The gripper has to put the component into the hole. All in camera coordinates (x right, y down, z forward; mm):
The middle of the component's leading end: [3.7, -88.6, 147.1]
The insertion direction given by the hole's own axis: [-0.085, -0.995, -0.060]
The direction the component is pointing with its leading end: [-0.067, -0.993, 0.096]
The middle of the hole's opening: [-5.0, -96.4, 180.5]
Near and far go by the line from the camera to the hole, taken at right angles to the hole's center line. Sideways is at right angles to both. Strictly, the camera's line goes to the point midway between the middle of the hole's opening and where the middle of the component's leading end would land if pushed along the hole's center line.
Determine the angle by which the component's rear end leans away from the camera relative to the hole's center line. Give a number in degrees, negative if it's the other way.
-9
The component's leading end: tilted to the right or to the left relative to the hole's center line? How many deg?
1° right
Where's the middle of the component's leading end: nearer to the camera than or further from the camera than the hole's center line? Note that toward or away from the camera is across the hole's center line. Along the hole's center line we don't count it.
Nearer
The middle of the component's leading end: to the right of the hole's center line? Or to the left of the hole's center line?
Right
